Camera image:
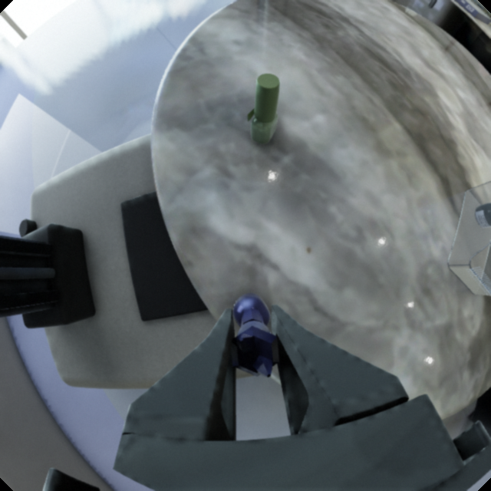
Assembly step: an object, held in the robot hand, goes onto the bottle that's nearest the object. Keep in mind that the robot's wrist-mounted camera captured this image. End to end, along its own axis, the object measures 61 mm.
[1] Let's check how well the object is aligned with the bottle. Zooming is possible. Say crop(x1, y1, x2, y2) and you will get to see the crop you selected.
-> crop(210, 290, 310, 390)
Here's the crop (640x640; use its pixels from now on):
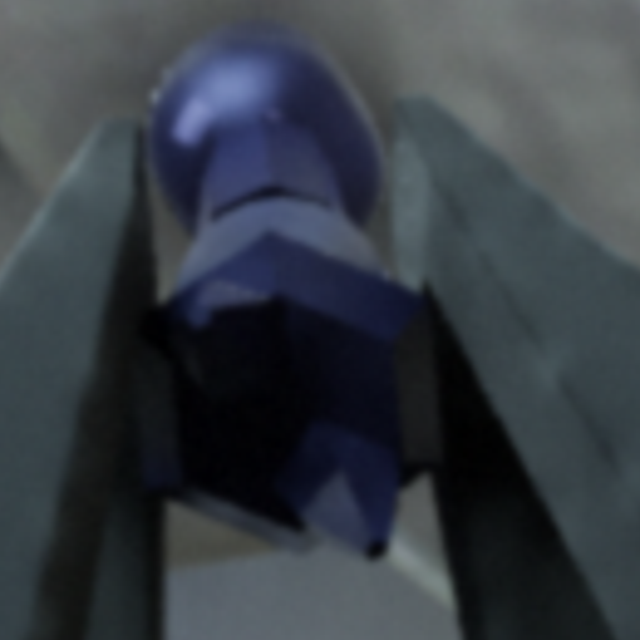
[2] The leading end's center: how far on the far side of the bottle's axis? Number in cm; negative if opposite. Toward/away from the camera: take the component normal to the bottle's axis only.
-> 0.3
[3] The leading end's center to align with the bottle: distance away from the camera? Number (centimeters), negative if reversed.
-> -0.3
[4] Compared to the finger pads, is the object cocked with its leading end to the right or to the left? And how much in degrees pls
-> Right, 2°
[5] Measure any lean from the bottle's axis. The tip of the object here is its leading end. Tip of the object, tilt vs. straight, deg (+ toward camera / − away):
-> -10°
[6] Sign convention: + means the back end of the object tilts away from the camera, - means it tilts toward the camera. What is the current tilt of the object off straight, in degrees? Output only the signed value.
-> -10
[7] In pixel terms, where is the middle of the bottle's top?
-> (275, 261)
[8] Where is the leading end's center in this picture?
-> (281, 298)
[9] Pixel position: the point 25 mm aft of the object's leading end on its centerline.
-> (283, 339)
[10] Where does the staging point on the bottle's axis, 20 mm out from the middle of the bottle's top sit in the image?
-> (278, 324)
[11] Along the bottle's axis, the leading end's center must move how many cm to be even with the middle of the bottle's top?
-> 0.2 cm
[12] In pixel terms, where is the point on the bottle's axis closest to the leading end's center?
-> (275, 267)
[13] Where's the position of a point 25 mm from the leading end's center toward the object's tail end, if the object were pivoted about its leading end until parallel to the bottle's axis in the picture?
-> (286, 388)
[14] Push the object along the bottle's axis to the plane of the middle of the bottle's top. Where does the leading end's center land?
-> (281, 292)
